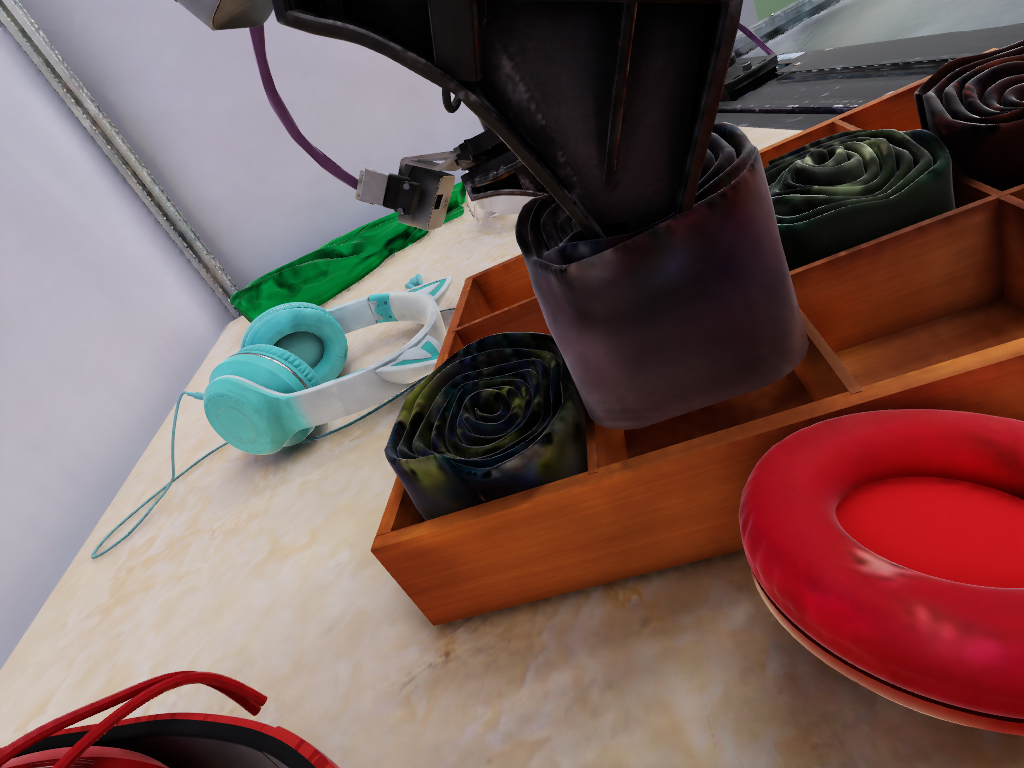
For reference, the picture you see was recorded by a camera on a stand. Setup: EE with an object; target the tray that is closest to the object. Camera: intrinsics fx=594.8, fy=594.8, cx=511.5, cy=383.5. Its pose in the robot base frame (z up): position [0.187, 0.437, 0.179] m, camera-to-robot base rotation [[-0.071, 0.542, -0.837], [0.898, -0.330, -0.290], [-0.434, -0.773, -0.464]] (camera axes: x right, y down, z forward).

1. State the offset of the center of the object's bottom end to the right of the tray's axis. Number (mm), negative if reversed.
-1.2
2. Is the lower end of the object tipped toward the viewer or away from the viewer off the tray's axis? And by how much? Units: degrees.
Toward, 0.5 degrees
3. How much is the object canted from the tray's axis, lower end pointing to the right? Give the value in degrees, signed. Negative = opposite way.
0.8
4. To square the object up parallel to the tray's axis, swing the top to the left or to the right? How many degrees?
Right, 0.8 degrees
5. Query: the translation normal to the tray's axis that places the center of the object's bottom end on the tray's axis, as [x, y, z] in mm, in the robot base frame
[8.0, 1.3, 0.0]
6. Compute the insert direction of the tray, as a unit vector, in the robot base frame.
[0.00, 0.00, -1.00]
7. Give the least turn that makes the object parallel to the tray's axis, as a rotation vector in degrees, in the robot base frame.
[-1, 0, 0]
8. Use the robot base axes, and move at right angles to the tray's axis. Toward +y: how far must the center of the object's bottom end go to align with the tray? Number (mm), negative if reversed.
1.3
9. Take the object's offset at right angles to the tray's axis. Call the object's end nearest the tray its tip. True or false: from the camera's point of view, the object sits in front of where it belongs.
False
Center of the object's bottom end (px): (683, 353)
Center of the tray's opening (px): (692, 366)
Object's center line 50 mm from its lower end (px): (638, 240)
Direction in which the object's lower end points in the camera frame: [0.45, 0.77, 0.45]
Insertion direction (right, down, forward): [0.43, 0.77, 0.46]
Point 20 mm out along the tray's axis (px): (675, 323)
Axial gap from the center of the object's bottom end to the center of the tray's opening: 2.0 mm
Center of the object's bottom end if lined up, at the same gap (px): (690, 362)
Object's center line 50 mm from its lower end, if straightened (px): (640, 239)
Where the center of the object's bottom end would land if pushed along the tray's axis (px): (685, 357)
